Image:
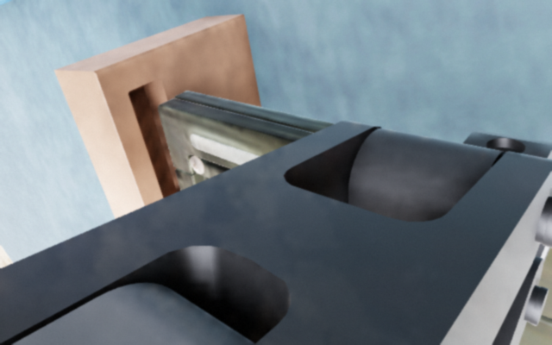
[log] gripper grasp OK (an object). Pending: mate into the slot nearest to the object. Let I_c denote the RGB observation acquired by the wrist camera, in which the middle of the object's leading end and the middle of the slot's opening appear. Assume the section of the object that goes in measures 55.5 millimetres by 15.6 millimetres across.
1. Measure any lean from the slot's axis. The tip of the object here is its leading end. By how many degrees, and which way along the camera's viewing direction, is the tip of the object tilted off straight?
4° away from the camera
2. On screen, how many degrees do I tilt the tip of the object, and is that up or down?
7°, down
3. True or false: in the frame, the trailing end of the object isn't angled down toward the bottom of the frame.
False
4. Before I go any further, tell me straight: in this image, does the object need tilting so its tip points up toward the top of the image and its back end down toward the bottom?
No
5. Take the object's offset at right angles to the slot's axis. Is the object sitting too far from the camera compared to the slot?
Yes
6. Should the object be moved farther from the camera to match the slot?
No
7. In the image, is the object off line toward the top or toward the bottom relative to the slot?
Toward the bottom
